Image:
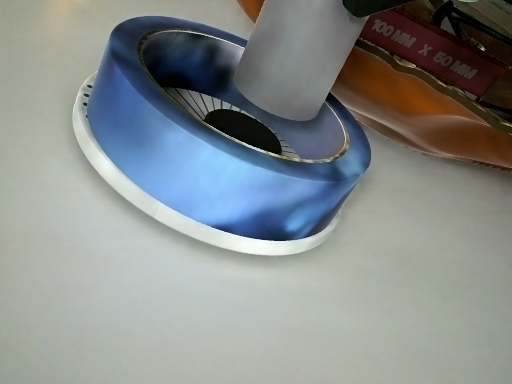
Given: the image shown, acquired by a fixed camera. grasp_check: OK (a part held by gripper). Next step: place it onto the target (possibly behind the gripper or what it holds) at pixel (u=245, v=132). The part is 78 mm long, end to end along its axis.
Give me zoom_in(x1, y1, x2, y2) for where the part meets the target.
zoom_in(120, 0, 390, 270)
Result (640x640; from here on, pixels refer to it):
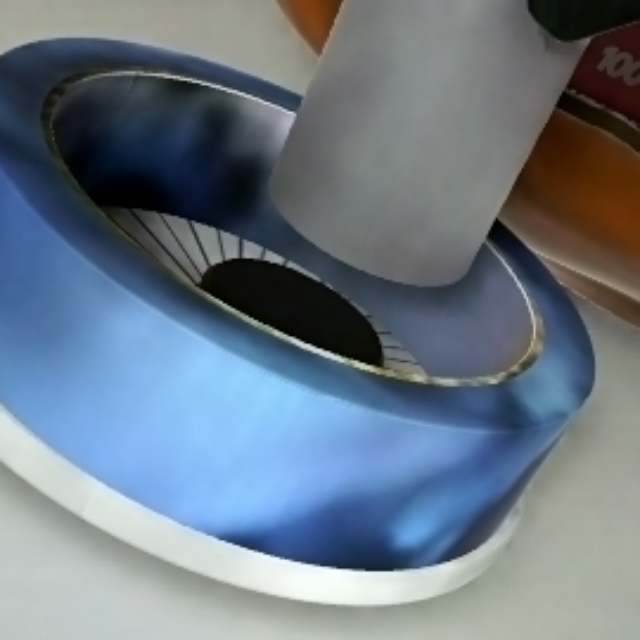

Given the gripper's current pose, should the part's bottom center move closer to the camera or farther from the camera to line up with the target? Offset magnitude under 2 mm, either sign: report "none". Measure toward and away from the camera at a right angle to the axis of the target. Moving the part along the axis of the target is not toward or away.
Closer

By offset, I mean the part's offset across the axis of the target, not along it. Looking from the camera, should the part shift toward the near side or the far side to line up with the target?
Near side

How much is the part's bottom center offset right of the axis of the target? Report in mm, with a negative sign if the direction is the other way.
3

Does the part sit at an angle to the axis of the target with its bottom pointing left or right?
Right

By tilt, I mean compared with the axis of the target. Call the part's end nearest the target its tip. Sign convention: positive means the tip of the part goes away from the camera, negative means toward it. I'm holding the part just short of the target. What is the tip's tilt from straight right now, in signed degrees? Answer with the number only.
4

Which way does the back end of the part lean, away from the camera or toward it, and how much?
Toward the camera, 4 degrees.
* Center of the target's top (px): (297, 313)
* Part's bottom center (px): (370, 221)
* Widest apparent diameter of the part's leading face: 218 px
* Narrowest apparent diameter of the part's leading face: 91 px
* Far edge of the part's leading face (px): (389, 183)
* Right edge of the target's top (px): (386, 361)
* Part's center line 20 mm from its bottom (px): (428, 98)
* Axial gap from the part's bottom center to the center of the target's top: 16 mm
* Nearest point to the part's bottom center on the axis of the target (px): (345, 221)
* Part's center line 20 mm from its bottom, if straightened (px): (436, 99)
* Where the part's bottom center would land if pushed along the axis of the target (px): (322, 310)
